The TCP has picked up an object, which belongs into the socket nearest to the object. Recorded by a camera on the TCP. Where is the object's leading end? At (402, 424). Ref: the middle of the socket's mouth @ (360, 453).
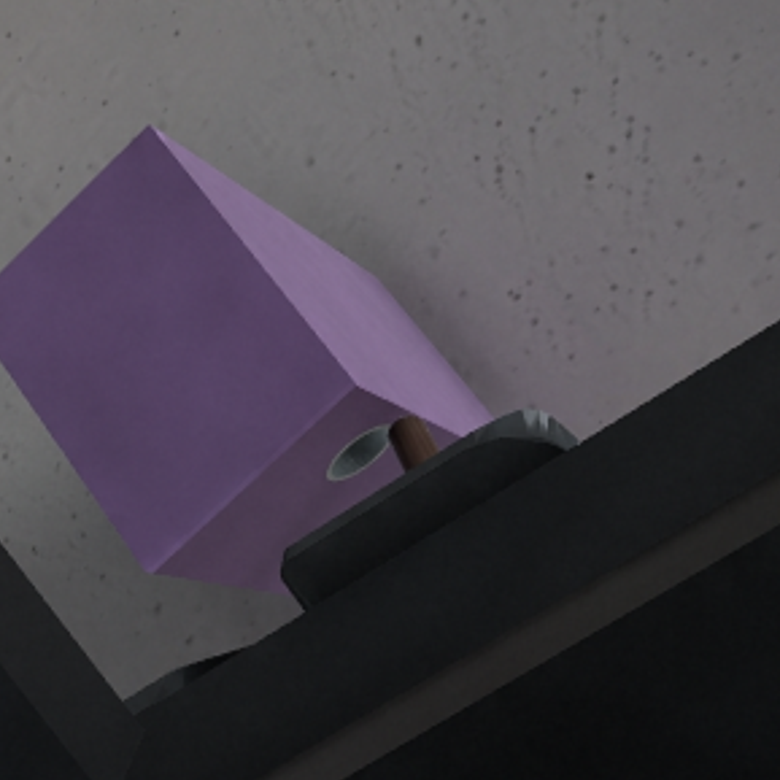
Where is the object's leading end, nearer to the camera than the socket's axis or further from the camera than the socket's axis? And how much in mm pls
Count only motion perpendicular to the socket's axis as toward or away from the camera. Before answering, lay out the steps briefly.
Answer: Leading end at (402, 424), socket at (360, 453)
Gap along the axis ≈ 2.1 mm
Pushed straight in, it lands at (392, 411)
Its miss has a component of 12.5 px nearer to the camera
Scale that way ≈ 2.95 px/mm
Offset = 12.5 / 2.95 = 4.2 mm
Final answer: 4.2 mm nearer

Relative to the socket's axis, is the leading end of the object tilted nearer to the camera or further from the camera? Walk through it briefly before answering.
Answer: If it were straight, the object would be seen about 69° from end-on
It's seen about 61° from end-on
Its tail end leans 69 - 61 = 8° nearer to the camera, so its leading end points further from the camera
Final answer: Further

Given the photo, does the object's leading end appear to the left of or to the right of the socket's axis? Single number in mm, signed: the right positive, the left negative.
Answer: 6.2
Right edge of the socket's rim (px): (388, 431)
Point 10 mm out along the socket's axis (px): (408, 513)
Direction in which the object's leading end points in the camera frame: [-0.39, -0.78, 0.49]
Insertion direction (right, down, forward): [-0.58, -0.73, 0.37]
